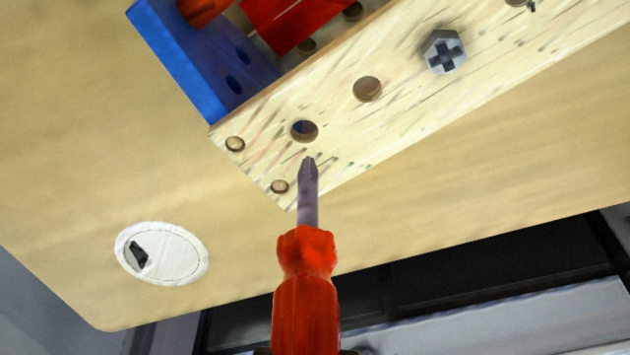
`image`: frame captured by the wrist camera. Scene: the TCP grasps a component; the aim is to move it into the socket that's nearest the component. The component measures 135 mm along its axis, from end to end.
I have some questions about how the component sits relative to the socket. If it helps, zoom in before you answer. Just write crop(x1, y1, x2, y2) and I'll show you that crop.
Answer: crop(250, 90, 350, 190)
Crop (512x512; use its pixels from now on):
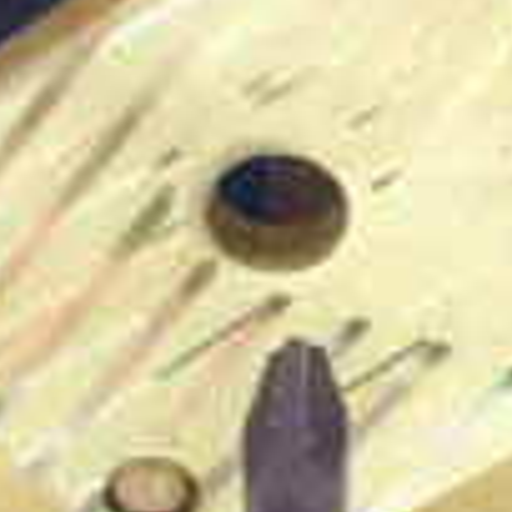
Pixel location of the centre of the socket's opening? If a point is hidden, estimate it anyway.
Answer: [278, 215]
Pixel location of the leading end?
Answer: [298, 351]
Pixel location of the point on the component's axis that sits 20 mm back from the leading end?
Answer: [295, 492]
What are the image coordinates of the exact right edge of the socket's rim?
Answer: [349, 217]
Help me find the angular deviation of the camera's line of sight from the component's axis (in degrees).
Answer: 39.8°
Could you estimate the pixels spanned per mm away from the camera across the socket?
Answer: 8.1
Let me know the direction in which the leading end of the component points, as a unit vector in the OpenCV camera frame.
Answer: [0.00, -0.67, 0.74]
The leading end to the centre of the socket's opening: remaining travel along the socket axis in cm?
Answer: 2.38 cm
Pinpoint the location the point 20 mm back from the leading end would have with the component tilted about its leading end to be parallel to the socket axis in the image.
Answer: [295, 482]
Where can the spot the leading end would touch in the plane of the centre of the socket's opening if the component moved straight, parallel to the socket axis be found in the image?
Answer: [301, 216]
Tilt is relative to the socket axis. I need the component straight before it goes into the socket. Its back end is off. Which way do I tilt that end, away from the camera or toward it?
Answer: Toward the camera.
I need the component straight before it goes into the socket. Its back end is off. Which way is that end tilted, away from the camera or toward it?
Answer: Away from the camera.
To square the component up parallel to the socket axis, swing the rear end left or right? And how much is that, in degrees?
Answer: Left, 0.3°
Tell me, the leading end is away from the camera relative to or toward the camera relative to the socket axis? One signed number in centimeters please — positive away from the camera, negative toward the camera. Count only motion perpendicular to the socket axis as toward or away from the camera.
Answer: 0.00
